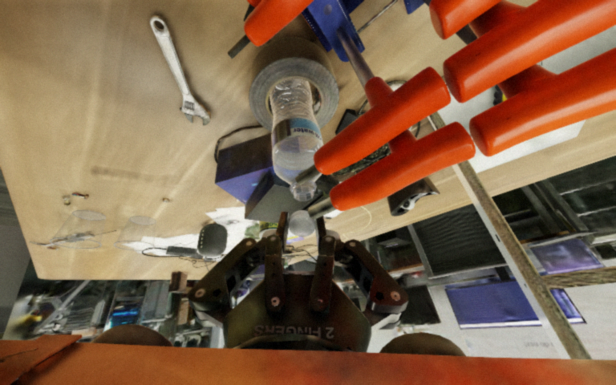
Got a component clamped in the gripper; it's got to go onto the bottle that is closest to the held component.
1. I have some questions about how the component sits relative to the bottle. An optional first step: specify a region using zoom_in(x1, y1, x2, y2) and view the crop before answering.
zoom_in(260, 170, 360, 270)
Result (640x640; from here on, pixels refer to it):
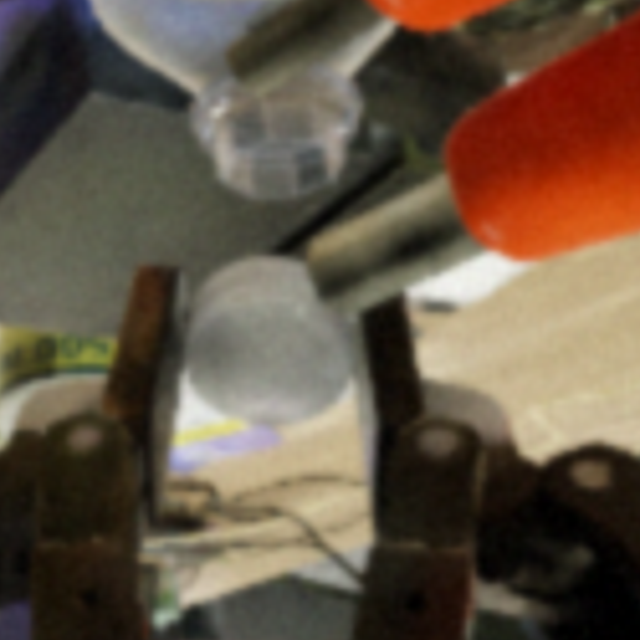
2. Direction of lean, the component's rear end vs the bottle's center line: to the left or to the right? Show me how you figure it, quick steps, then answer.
Leading end at [270, 322]
10 mm back along its center line: [269, 366]
If it were straight, that would be at [276, 382]
The difference has a component of 5.4 px to the left
At about 6.47 px/mm, that's 5.4 / 6.47 = 0.8 mm
Its rear end leans asin(0.8 / 10) = 5° that way, so its leading end points to the right
Answer: Left
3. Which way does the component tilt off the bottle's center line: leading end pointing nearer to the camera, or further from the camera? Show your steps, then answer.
If it were straight, the component would be seen about 68° from end-on
It's seen about 42° from end-on
Its rear end leans 68 - 42 = 26° nearer to the camera, so its leading end points further from the camera
Answer: Further
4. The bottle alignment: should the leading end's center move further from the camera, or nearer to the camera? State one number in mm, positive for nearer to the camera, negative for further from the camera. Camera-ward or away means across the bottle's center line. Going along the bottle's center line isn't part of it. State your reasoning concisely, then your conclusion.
Leading end at [270, 322], bottle at [281, 168]
Gap along the axis ≈ 26.7 mm
Pushed straight on, it lands at [256, 176]
Its miss has a component of 5.0 px further from the camera
Scale that way ≈ 2.83 px/mm
Offset = 5.0 / 2.83 = 1.8 mm
Answer: +1.8
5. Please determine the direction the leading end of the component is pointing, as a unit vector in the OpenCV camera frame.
[0.00, -0.56, 0.83]
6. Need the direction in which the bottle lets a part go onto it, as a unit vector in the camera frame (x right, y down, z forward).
[-0.11, -0.86, 0.49]
